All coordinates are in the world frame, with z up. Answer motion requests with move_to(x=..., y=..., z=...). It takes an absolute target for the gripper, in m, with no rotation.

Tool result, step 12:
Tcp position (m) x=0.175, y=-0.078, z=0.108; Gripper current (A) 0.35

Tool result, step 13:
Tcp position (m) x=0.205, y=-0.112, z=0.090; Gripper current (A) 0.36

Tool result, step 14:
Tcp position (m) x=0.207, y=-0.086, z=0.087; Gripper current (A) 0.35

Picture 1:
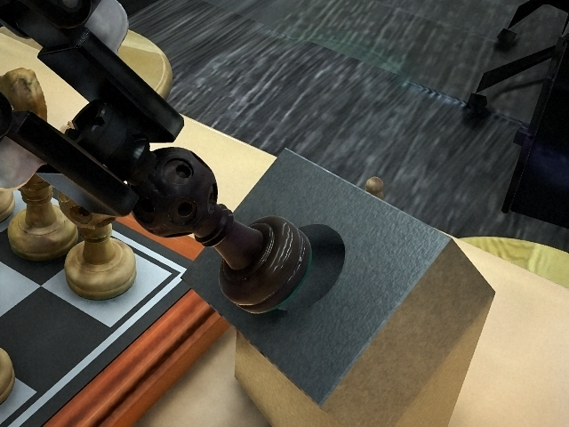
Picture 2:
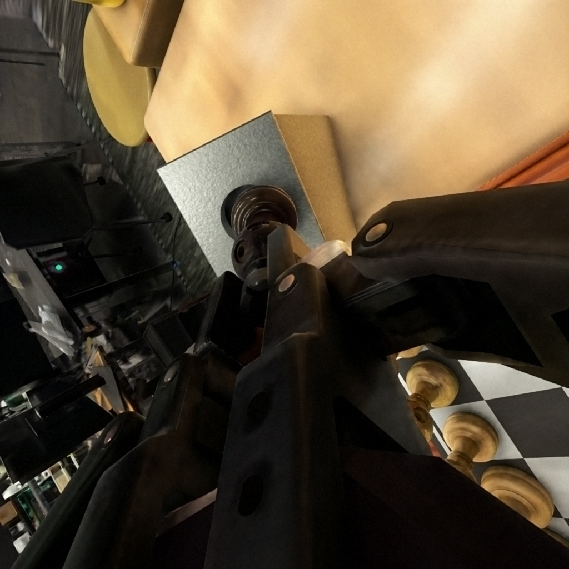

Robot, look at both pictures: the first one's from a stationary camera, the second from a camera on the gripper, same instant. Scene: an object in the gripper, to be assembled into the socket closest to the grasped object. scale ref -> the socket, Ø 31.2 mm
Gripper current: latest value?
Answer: 0.35 A
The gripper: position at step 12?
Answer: x=0.175, y=-0.078, z=0.108
